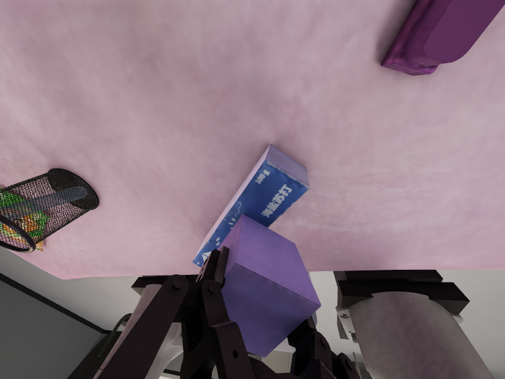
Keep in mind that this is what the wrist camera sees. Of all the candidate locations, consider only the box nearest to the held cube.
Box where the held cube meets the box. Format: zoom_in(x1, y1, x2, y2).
zoom_in(170, 80, 450, 360)
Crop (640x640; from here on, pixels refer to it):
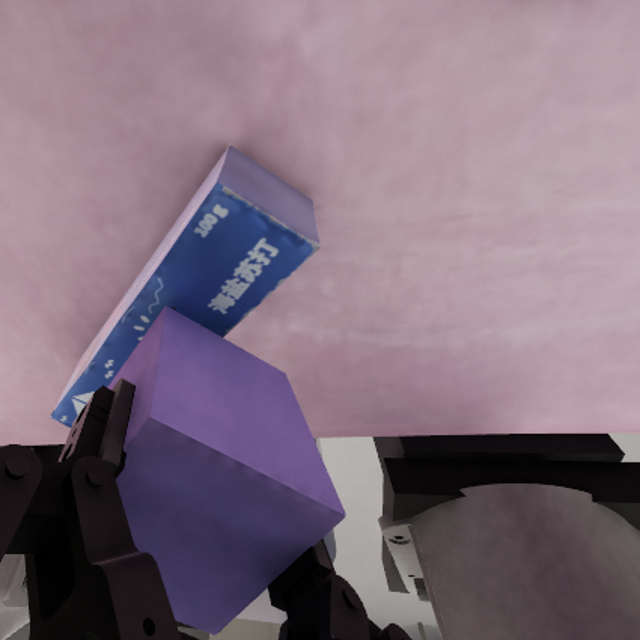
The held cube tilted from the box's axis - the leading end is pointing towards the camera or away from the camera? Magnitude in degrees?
Away, 17°
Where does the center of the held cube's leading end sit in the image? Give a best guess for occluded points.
(187, 390)
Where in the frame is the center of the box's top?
(147, 357)
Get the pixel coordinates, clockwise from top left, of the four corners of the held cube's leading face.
(167, 302), (285, 372), (204, 465), (92, 408)
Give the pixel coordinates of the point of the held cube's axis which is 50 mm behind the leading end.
(188, 483)
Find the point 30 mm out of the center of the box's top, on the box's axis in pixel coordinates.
(131, 406)
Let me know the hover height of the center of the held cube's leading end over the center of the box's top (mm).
16.2 mm
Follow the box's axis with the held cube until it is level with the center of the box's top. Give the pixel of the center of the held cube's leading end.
(192, 364)
